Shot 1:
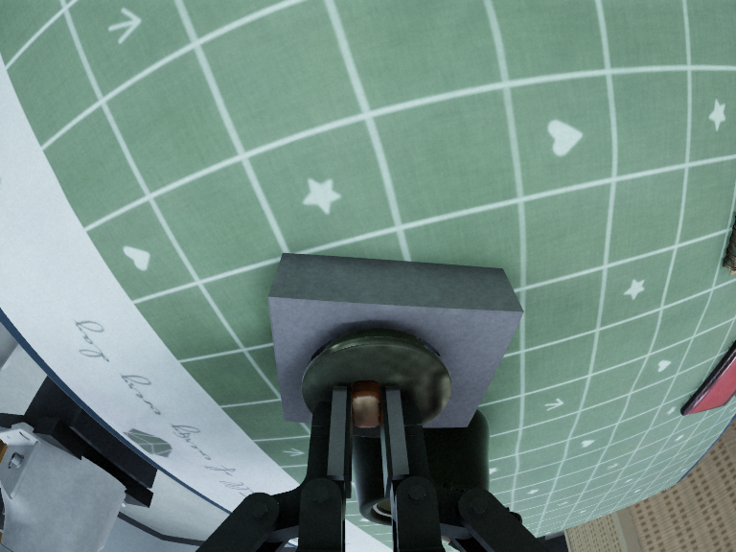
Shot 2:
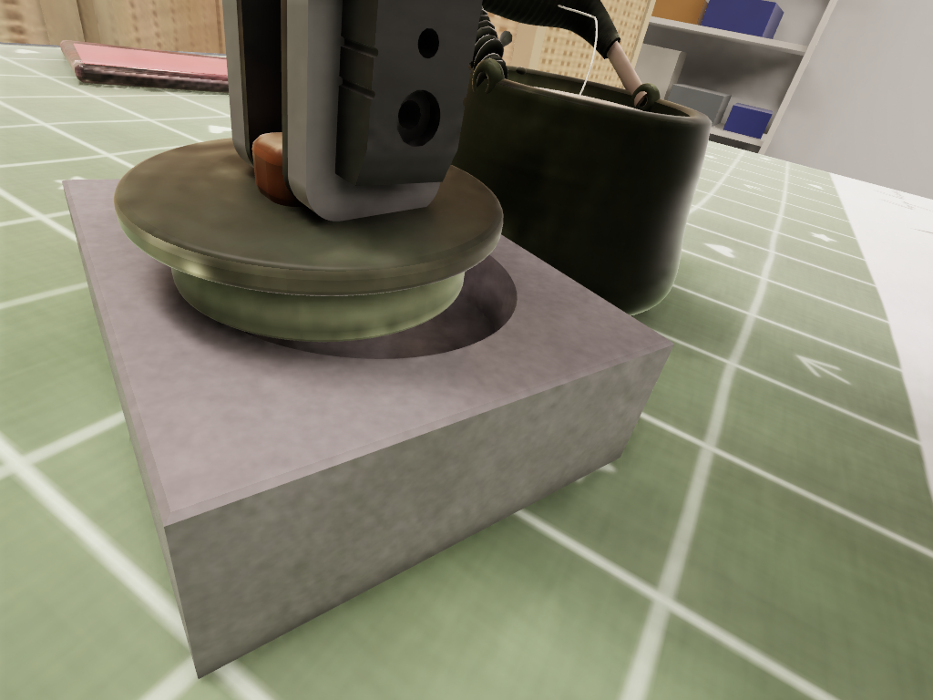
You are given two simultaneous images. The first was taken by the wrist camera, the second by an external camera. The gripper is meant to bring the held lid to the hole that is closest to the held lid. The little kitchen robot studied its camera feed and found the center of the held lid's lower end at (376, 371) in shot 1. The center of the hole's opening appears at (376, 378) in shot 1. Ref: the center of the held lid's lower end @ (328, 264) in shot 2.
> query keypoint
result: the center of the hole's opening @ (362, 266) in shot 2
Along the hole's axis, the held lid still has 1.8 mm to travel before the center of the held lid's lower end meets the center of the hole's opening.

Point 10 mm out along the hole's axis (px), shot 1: (376, 397)
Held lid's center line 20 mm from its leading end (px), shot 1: (377, 409)
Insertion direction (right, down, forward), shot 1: [0.00, -0.59, 0.81]
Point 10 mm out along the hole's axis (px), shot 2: (366, 216)
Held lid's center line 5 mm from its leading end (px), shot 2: (327, 238)
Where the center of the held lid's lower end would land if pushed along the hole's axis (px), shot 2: (327, 273)
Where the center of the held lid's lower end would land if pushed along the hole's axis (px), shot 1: (376, 368)

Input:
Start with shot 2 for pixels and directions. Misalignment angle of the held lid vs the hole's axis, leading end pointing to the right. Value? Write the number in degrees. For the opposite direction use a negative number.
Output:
3

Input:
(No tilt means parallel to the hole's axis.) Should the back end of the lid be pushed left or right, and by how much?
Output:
Right, 3°

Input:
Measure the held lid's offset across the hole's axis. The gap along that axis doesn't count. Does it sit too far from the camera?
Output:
No.

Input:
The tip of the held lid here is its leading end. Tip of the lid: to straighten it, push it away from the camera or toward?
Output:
Toward

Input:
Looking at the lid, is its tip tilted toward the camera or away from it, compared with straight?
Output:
away
